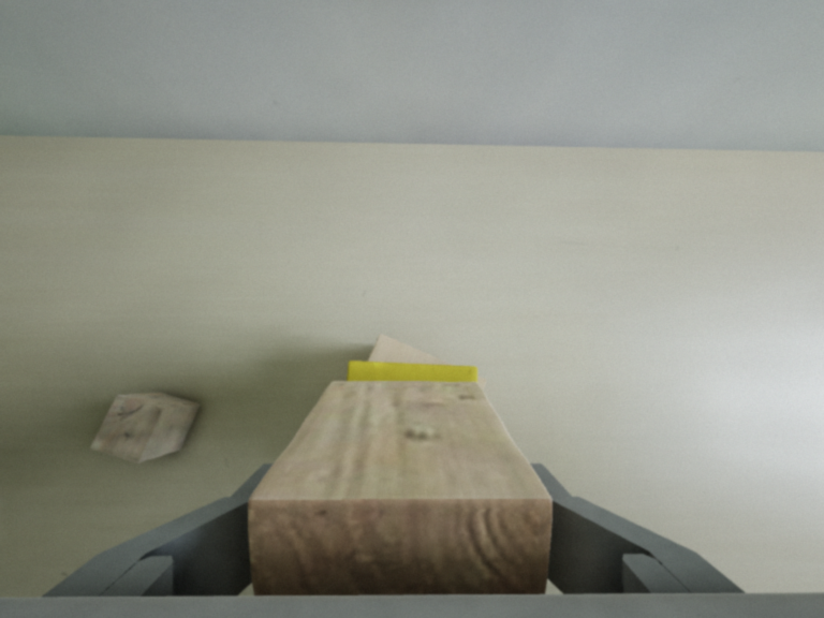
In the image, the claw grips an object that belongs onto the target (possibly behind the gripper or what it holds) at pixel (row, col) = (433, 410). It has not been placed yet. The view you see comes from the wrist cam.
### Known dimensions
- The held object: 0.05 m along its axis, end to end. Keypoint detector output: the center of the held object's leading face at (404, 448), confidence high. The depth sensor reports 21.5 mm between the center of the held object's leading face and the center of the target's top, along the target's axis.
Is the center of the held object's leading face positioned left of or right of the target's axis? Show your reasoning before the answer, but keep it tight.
Leading end at (404, 448), target at (410, 433)
Gap along the axis ≈ 21.5 mm
Pushed straight on, it lands at (404, 435)
Its miss has a component of 6.2 px left
Scale that way ≈ 2.33 px/mm
Offset = 6.2 / 2.33 = 2.7 mm
Final answer: left
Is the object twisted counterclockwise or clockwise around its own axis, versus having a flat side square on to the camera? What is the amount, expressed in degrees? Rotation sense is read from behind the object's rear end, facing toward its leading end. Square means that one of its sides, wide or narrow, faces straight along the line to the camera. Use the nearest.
counterclockwise, 1°
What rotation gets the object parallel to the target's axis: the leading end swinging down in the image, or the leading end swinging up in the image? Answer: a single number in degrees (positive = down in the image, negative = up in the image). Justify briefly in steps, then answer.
Leading end at (404, 448)
30 mm back along its center line: (402, 524)
If it were straight, that would be at (404, 478)
The difference has a component of 50.2 px down in the image
At about 4.65 px/mm, that's 50.2 / 4.65 = 10.8 mm
Its rear end leans asin(10.8 / 30) = 21° that way, so its leading end points up in the image
Final answer: 21
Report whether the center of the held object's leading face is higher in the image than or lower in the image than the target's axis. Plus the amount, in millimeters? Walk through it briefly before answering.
Leading end at (404, 448), target at (410, 433)
Gap along the axis ≈ 21.5 mm
Pushed straight on, it lands at (404, 435)
Its miss has a component of 2.4 px down in the image
Scale that way ≈ 2.52 px/mm
Offset = 2.4 / 2.52 = 1.0 mm
Final answer: lower, 1.0 mm
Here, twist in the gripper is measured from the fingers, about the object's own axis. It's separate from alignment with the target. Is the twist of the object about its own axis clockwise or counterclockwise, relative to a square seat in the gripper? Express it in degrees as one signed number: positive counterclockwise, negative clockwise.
0
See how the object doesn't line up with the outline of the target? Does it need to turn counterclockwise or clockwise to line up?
clockwise
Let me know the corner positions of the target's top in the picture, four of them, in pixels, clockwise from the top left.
(347, 359), (478, 365), (481, 515), (332, 509)
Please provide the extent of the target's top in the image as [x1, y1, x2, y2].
[332, 359, 481, 515]
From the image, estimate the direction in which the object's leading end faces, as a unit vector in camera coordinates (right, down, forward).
[-0.02, -0.12, 0.99]
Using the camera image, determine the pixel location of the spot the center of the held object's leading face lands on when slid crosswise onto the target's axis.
(411, 445)
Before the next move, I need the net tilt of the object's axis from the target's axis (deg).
21°
